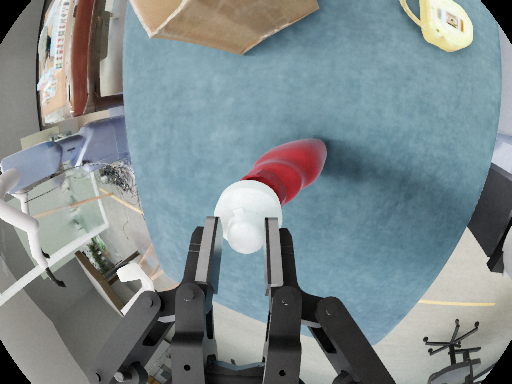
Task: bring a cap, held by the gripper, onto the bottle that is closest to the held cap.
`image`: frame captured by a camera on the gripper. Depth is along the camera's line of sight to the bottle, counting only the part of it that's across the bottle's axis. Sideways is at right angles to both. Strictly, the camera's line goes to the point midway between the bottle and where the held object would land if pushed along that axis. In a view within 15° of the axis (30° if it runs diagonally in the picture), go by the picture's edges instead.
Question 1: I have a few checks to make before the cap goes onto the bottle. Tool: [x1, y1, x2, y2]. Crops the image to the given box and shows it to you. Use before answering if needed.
[190, 160, 310, 280]
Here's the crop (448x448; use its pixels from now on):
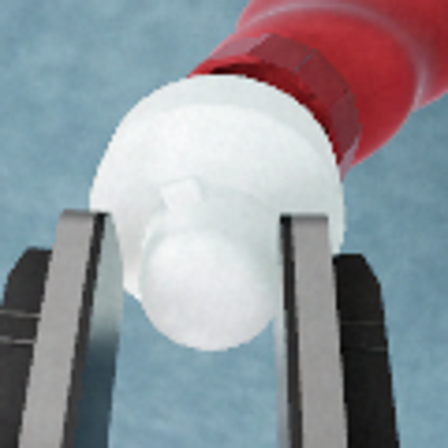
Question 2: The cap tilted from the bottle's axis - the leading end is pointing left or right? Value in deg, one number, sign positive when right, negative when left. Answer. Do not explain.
-16
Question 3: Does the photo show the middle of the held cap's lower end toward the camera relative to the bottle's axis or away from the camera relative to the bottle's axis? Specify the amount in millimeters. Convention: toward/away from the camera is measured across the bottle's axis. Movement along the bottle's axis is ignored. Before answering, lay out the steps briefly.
Leading end at [220, 184], bottle at [249, 145]
Gap along the axis ≈ 11.6 mm
Pushed straight on, it lands at [246, 156]
Its miss has a component of 9.9 px away from the camera
Scale that way ≈ 4.26 px/mm
Offset = 9.9 / 4.26 = 2.3 mm
Final answer: away, 2.3 mm
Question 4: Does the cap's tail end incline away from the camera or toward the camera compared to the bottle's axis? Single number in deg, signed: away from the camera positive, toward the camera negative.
-16
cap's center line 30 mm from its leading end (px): [210, 280]
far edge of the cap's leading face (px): [158, 263]
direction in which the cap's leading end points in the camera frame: [0.02, -0.38, 0.92]
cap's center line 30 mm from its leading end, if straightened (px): [134, 276]
